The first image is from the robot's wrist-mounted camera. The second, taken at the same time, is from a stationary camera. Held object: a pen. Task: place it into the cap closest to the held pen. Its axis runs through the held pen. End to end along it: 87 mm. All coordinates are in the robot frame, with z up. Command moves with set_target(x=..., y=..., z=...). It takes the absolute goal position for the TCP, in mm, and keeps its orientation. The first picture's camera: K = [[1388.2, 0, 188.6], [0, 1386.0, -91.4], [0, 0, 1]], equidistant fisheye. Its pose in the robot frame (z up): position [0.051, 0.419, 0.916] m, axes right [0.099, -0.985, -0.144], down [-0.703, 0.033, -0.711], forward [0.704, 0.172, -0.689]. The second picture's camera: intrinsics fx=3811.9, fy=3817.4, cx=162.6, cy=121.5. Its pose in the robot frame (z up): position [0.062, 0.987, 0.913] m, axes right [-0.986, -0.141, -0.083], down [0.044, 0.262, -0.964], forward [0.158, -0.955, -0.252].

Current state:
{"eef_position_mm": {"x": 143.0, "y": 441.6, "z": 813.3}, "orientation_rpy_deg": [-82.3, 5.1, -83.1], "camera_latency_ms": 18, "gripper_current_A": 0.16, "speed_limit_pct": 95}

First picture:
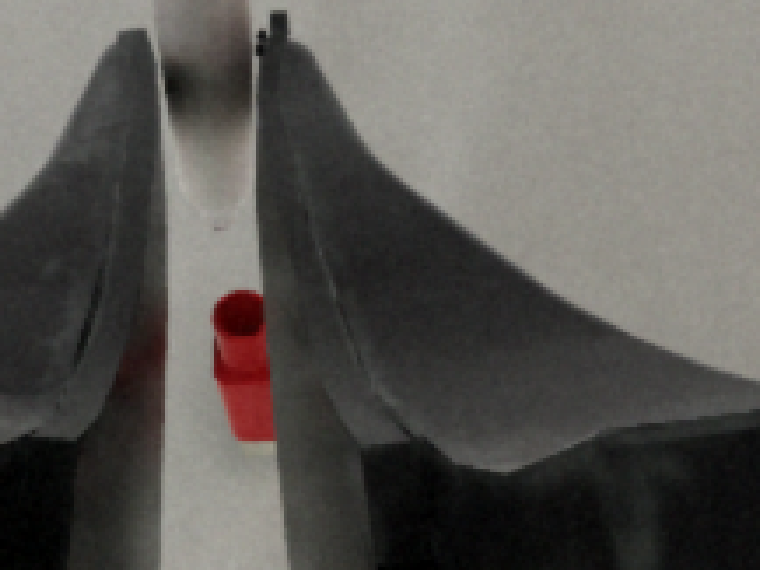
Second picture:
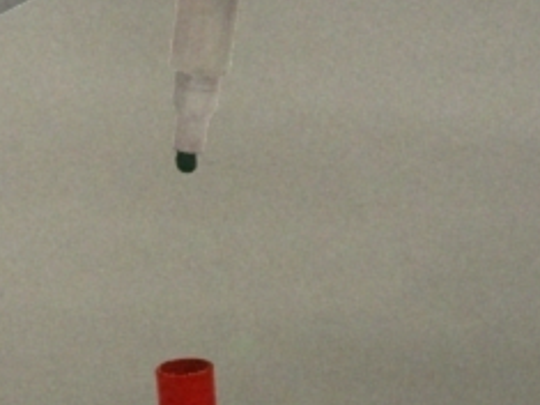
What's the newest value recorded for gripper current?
0.16 A
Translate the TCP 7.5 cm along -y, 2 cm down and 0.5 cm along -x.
set_target(x=138.0, y=366.6, z=793.3)
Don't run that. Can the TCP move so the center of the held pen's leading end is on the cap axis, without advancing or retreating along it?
set_target(x=145.5, y=442.5, z=813.3)
